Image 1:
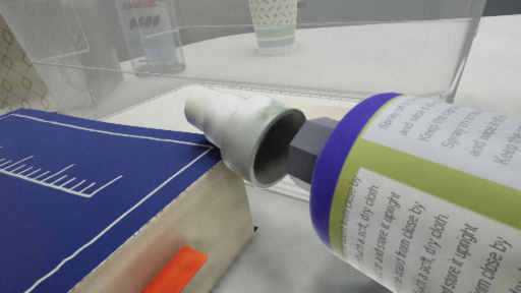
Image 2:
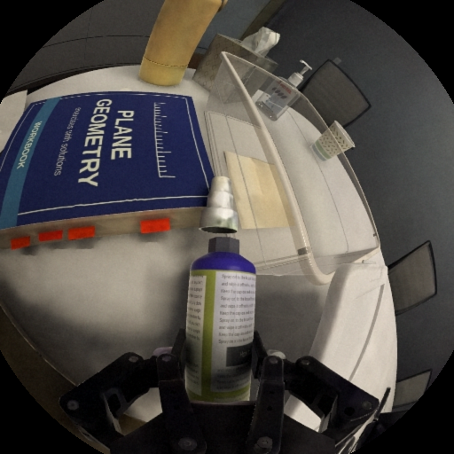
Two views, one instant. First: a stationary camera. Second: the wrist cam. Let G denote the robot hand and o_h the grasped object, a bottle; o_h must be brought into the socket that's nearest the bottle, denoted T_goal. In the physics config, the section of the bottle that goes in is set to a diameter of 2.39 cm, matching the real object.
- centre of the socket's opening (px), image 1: (280, 150)
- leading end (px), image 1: (310, 151)
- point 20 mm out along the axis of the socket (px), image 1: (329, 176)
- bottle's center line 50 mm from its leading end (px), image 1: (472, 217)
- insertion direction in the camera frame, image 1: [-0.73, -0.42, 0.54]
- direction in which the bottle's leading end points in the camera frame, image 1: [-0.68, -0.31, 0.67]
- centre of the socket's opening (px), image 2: (217, 230)
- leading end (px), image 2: (224, 241)
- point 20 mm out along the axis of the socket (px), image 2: (216, 255)
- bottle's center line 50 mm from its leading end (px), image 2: (221, 304)
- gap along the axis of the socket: 8.2 mm
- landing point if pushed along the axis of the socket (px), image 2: (225, 231)
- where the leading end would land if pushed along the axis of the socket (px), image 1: (292, 142)

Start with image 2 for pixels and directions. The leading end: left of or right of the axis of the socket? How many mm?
right, 6.0 mm

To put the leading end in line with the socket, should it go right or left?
left

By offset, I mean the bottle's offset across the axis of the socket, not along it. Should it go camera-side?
Yes.

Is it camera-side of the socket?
No.

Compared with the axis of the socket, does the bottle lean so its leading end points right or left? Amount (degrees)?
0°

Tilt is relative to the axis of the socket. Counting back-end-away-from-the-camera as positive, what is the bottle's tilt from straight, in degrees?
-10 degrees

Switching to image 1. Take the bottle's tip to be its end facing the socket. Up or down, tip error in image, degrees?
Down 4°

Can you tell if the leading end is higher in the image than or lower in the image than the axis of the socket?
higher

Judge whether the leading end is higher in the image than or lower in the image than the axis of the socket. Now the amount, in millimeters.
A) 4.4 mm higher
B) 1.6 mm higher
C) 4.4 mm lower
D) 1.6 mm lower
A
